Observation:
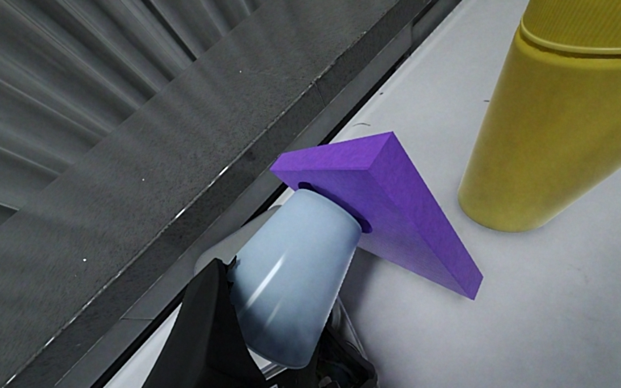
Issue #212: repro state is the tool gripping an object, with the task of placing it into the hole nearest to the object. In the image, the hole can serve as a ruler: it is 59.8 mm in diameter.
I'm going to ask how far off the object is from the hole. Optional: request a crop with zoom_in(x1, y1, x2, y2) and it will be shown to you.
zoom_in(220, 110, 430, 320)
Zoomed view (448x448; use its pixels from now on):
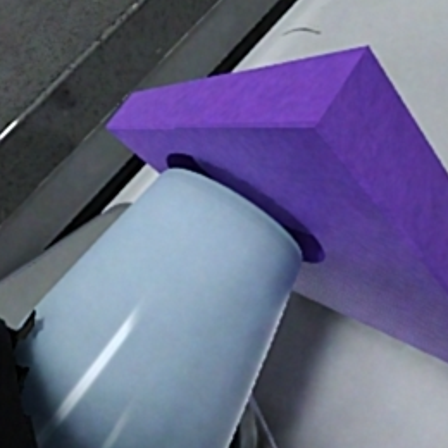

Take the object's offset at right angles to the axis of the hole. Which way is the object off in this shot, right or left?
It's off to the left.

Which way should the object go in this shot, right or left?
It should go right.

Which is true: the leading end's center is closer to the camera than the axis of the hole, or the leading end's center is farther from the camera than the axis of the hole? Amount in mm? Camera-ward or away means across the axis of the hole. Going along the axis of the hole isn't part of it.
Unclear from this view: somewhere between 3.0 mm farther and 14.0 mm farther. A closer look or another angle would help.
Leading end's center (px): (232, 215)
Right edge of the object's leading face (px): (300, 260)
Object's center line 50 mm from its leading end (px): (146, 344)
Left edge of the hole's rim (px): (166, 160)
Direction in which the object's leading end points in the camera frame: [0.56, -0.79, 0.25]
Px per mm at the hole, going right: 3.1
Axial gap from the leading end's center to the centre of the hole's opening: 1.4 mm
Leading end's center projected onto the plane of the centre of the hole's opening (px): (234, 211)
